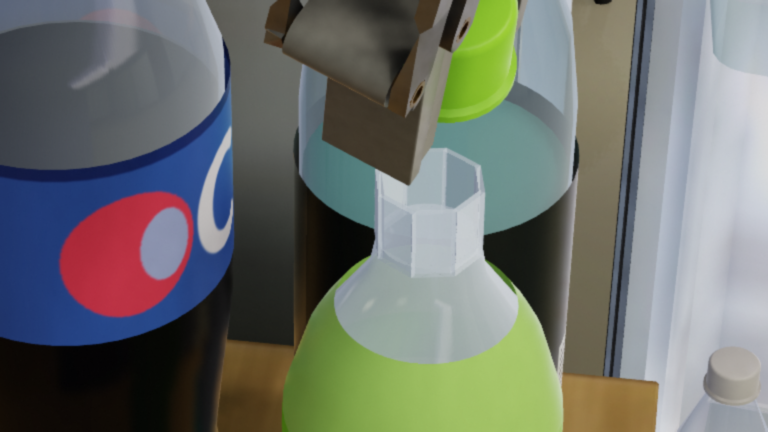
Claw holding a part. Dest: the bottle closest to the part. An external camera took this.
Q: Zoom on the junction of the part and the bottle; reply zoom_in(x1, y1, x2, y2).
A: zoom_in(270, 0, 660, 390)
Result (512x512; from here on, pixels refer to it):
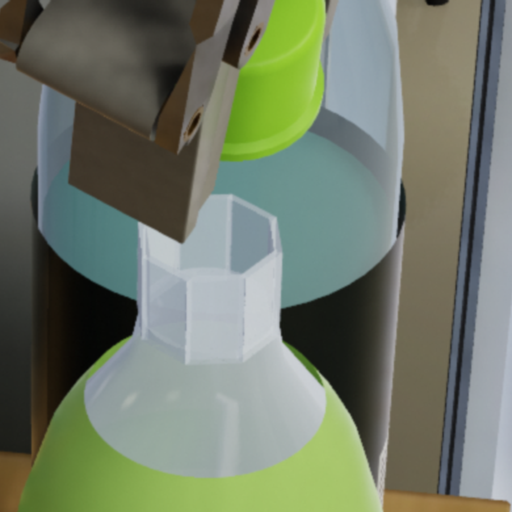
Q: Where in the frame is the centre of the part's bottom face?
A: (227, 84)
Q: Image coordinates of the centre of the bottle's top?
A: (210, 236)
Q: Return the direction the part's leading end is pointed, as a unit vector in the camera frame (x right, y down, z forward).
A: [-0.05, 0.57, 0.82]
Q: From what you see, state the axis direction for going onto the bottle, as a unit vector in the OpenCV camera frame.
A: [-0.02, 0.78, 0.63]
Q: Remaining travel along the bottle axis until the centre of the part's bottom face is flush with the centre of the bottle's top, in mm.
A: 38.2 mm
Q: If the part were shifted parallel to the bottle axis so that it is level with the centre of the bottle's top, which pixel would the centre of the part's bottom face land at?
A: (220, 259)
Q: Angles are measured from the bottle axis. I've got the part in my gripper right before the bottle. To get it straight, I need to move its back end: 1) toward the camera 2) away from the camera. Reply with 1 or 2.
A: 2
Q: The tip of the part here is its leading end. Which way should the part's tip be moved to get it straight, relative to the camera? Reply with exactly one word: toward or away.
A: toward
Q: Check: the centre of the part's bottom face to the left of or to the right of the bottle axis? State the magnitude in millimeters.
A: Right, 2.0 mm
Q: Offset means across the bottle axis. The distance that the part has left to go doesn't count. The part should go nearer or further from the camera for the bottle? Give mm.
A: Further, 6.4 mm.
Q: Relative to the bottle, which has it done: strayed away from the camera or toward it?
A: toward
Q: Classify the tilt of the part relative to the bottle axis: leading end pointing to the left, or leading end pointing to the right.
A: Left
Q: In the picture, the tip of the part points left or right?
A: left
